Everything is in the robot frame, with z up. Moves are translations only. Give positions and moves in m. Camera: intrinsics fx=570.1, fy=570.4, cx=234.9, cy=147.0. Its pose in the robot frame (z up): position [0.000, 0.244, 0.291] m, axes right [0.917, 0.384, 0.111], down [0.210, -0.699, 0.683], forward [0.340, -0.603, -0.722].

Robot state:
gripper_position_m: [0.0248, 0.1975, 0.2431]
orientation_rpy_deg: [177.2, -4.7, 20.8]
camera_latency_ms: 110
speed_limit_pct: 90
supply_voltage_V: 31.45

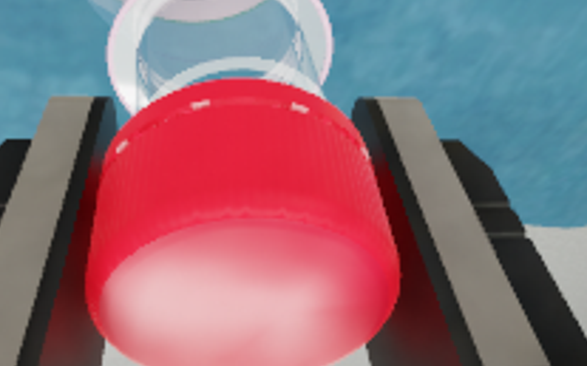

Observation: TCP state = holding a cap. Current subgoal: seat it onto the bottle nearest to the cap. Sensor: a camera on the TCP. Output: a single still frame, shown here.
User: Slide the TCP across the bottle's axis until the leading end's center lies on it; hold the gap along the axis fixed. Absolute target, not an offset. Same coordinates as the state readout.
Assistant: [0.0255, 0.1977, 0.2431]
